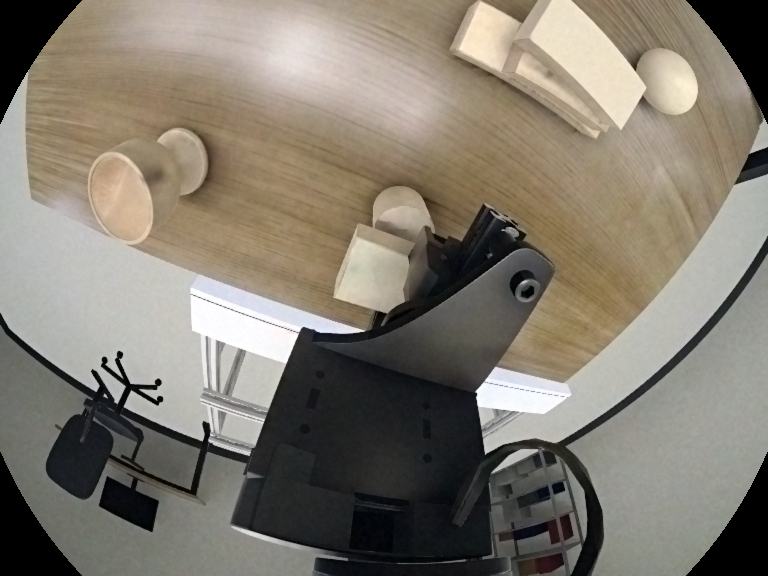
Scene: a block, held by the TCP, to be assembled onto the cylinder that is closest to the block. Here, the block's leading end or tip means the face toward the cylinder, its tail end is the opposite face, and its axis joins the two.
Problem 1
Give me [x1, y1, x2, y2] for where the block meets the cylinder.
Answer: [280, 130, 500, 350]
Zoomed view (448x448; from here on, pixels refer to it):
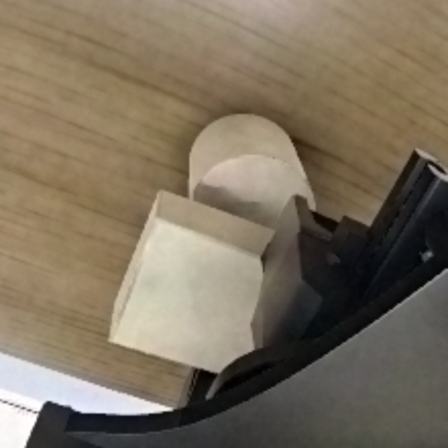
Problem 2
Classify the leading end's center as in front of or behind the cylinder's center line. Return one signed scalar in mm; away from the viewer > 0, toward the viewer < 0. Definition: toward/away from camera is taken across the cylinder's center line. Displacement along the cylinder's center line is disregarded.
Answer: +12.5
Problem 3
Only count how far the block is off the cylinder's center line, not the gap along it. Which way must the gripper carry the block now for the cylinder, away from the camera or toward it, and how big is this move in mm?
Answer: Toward the camera, 12.5 mm.
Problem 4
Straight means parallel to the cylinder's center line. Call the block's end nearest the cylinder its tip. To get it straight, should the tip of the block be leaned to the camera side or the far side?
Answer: Lean it 3° to the camera side.
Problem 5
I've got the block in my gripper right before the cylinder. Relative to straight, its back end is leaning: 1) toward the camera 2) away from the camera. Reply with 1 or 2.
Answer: 1
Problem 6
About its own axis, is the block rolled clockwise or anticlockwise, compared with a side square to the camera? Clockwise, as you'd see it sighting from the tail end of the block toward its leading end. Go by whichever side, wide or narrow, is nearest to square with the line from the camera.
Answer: clockwise
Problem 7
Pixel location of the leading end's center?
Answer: (265,292)
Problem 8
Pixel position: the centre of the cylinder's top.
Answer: (253,213)
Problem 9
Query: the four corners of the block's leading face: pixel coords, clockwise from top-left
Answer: (159,187), (410,282), (346,375), (114,303)
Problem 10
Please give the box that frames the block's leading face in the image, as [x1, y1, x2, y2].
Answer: [114, 187, 410, 375]
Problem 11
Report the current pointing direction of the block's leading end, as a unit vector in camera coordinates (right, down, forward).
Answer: [-0.02, -0.59, 0.81]
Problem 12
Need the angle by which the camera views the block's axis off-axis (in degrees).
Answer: 34
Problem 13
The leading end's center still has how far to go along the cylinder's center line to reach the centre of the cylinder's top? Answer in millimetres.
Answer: 14.2 mm
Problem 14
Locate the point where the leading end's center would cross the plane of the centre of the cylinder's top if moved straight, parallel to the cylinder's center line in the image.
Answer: (259,258)
